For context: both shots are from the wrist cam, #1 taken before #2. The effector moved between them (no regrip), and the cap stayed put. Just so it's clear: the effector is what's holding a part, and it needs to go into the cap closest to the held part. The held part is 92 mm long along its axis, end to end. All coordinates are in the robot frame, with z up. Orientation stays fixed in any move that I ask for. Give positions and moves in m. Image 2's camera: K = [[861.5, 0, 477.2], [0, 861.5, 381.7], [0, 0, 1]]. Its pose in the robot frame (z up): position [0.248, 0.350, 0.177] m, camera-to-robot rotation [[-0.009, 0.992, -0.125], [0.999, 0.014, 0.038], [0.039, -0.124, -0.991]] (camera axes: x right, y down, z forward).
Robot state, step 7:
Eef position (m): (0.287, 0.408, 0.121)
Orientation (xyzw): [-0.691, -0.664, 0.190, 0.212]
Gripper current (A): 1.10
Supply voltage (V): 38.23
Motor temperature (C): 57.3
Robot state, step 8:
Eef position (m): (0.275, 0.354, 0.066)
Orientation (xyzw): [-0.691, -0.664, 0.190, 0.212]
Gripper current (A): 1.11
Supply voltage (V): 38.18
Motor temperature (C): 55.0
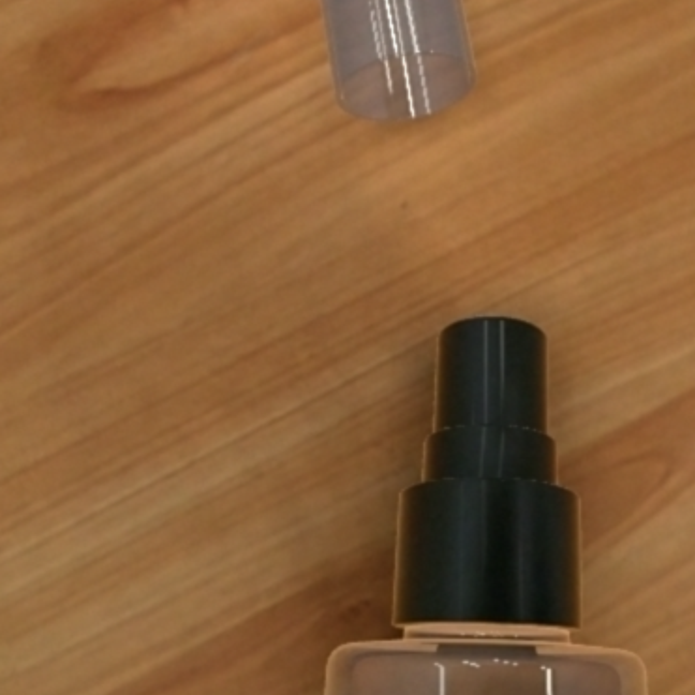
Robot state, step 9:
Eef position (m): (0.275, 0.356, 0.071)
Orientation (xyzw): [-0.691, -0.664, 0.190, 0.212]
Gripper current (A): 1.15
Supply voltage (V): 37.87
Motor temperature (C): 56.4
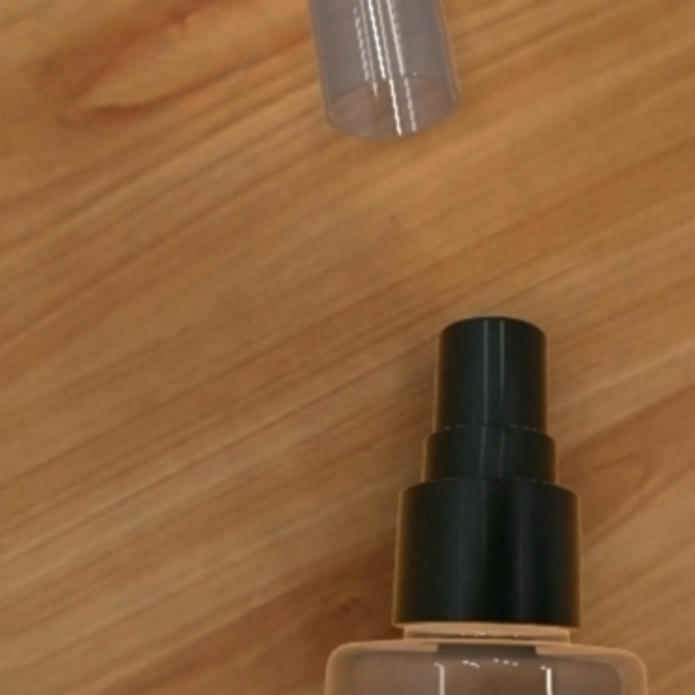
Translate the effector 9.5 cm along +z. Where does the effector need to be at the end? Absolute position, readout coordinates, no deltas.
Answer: (0.275, 0.356, 0.166)
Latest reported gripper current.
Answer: 1.15 A
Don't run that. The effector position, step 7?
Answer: (0.287, 0.408, 0.121)
